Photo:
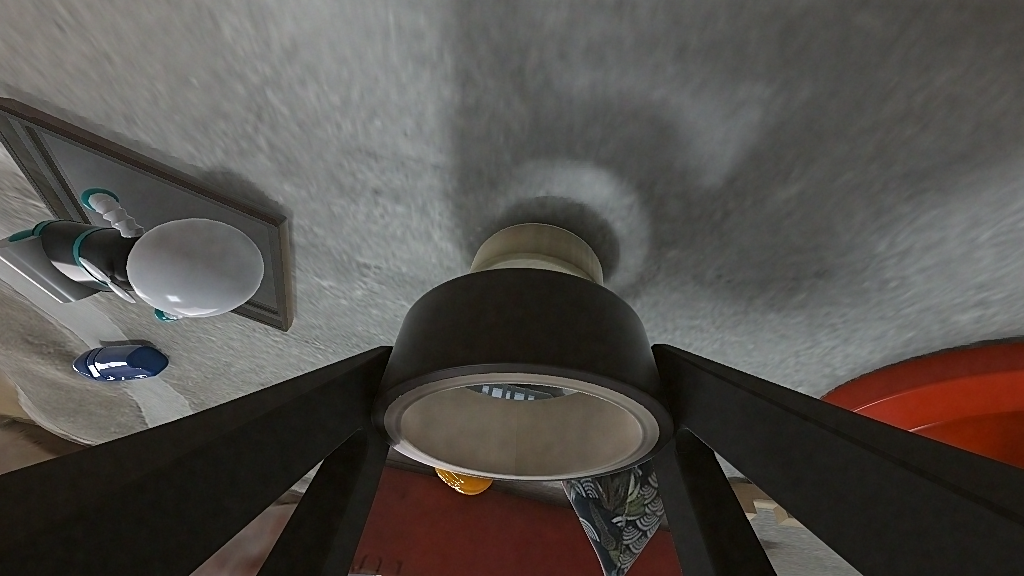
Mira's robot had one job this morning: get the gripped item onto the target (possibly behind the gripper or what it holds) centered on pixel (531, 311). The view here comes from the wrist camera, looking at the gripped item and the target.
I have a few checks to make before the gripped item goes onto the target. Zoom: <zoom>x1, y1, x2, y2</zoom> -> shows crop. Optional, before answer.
<zoom>400, 120, 730, 450</zoom>
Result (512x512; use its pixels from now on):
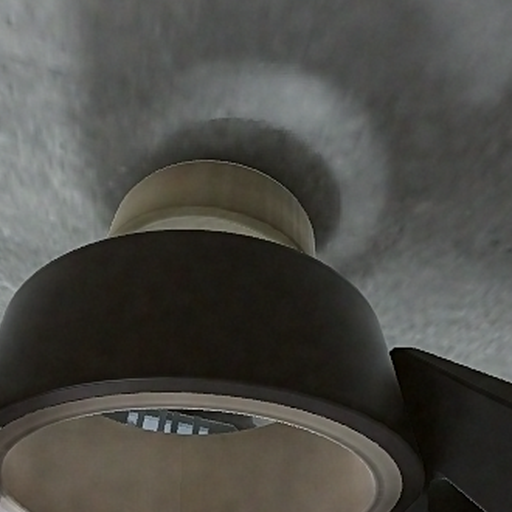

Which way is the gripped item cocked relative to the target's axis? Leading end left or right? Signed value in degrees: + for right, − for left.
-6

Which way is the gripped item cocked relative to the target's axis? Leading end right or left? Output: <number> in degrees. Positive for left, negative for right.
6

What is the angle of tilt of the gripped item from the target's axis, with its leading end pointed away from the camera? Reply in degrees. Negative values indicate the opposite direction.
-1

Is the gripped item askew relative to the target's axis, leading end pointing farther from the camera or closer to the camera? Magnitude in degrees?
1 degree closer

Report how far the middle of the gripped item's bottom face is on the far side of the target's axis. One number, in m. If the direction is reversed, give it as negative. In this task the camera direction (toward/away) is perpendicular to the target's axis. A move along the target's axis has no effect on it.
0.0018

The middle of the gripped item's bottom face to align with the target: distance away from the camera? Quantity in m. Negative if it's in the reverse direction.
-0.0018

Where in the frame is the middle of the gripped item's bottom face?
(188, 365)

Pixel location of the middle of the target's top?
(203, 297)

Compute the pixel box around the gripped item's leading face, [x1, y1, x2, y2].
[2, 227, 381, 446]

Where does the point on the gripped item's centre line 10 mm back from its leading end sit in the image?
(186, 437)

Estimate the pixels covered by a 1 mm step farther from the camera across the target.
4.7

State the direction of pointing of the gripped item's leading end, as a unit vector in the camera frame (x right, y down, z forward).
[0.05, -0.71, 0.71]

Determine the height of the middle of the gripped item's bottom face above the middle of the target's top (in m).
0.0108

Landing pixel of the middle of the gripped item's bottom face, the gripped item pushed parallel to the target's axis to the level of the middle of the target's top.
(198, 305)

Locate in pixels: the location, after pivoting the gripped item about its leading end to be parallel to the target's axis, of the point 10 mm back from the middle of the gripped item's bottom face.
(177, 435)

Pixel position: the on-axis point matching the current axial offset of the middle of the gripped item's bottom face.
(194, 358)
